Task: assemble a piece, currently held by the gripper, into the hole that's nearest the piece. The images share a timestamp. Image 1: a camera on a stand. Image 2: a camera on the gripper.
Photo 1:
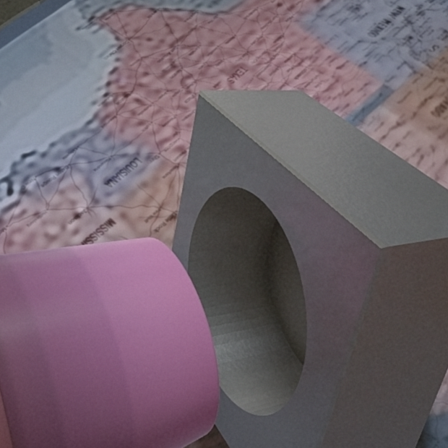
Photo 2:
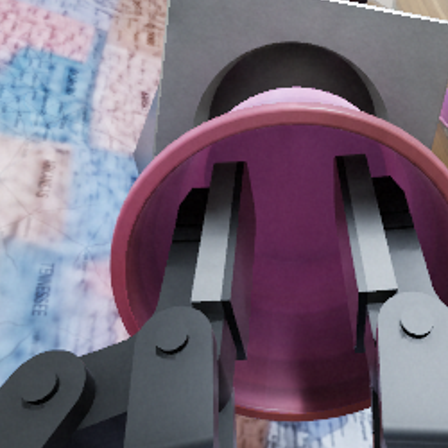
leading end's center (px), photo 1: (171, 335)
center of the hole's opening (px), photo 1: (239, 299)
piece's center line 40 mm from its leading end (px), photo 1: (24, 382)
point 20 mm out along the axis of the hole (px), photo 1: (177, 311)
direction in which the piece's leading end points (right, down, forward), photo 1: [0.85, -0.19, 0.49]
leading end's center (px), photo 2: (296, 182)
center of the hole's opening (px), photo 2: (292, 145)
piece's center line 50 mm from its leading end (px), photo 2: (297, 278)
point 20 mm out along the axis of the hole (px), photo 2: (292, 158)
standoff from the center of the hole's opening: 21.8 mm
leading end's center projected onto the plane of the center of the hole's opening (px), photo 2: (296, 164)
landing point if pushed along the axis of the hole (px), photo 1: (239, 321)

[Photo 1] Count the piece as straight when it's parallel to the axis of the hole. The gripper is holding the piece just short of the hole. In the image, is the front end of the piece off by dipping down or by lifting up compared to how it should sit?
up

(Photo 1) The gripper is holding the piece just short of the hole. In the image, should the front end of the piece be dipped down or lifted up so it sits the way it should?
down

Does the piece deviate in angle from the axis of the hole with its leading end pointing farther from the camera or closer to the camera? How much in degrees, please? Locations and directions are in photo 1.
closer, 4°

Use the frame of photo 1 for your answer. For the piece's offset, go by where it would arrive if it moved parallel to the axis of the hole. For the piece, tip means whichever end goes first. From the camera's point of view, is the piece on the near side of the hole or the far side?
The far side.

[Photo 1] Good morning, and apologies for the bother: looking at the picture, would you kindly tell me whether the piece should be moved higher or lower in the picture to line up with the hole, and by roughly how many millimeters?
Higher, by 6.2 mm
